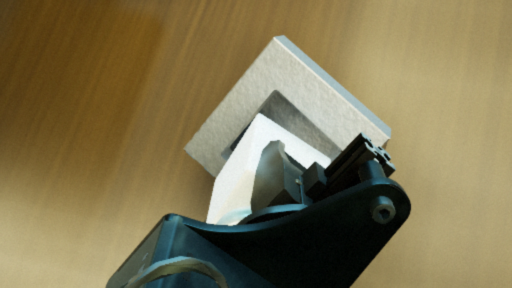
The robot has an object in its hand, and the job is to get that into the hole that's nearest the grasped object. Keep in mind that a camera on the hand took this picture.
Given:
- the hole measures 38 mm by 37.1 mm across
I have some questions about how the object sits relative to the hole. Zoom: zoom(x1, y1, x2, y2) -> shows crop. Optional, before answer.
zoom(170, 48, 410, 288)
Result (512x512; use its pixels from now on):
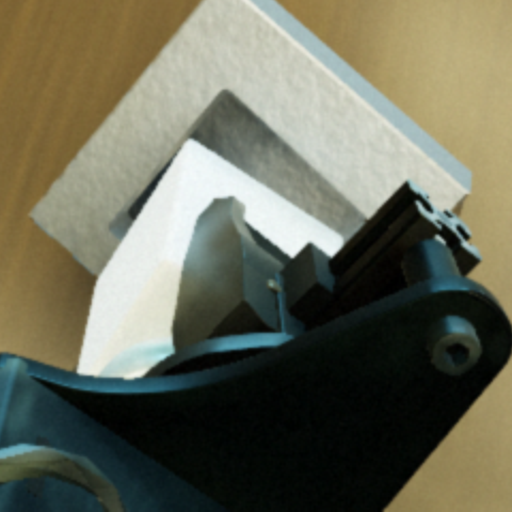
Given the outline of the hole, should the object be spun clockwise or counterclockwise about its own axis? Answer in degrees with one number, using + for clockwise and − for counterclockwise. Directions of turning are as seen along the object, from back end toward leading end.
7
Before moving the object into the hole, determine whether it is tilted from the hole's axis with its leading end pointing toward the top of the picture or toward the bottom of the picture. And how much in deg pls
Up, 5°
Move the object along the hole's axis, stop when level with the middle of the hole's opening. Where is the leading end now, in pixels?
(223, 255)
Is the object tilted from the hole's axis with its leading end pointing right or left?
Left
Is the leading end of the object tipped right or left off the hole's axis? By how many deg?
Left, 9°
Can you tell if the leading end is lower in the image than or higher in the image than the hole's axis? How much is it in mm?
Lower, 6.2 mm
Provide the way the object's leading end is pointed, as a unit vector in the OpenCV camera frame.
[0.08, -0.30, 0.95]
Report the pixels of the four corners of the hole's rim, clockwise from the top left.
(224, 86), (374, 217), (244, 356), (102, 230)
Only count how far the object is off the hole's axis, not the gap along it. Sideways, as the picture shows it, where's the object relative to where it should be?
Too far left
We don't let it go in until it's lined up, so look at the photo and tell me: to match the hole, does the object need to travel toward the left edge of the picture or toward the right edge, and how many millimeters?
Toward the right edge, 2.2 mm
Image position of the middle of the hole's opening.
(234, 224)
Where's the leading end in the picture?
(218, 261)
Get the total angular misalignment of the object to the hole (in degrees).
11°
